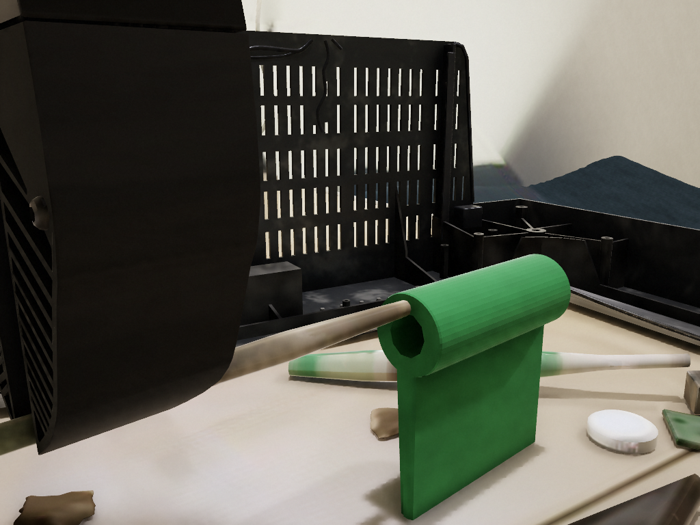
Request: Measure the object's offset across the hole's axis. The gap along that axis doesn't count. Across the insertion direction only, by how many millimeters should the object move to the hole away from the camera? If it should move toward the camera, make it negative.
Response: +3 mm
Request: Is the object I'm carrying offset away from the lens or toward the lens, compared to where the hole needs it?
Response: It's offset toward the lens.
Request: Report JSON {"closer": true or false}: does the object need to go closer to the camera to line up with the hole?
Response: {"closer": false}
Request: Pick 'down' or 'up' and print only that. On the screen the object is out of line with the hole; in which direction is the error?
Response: up
